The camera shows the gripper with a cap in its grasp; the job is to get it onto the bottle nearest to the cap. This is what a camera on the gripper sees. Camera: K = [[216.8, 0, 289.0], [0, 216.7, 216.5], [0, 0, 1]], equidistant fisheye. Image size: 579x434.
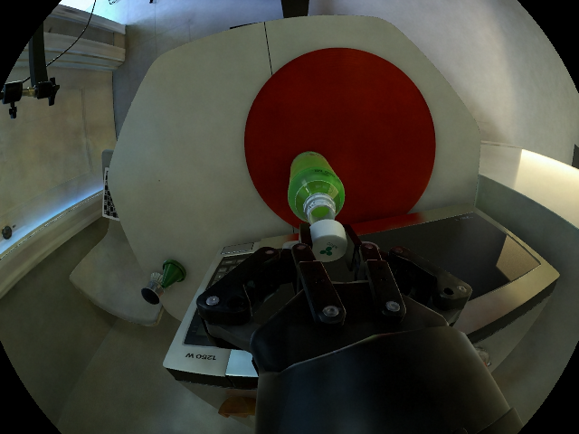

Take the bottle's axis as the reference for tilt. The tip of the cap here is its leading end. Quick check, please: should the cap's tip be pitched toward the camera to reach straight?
No
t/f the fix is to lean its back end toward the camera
true
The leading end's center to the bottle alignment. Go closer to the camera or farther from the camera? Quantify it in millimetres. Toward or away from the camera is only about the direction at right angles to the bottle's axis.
0 mm
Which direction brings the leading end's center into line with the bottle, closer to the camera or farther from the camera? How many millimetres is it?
0 mm
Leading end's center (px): (325, 233)
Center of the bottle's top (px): (321, 217)
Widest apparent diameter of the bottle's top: 28 px
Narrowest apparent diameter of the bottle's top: 25 px
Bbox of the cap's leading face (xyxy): [306, 218, 344, 246]
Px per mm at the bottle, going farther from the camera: 1.0
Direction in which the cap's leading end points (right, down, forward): [0.01, -0.62, 0.78]
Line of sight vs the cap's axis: 44°
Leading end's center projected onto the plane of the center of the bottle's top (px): (321, 217)
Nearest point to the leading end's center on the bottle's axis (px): (325, 233)
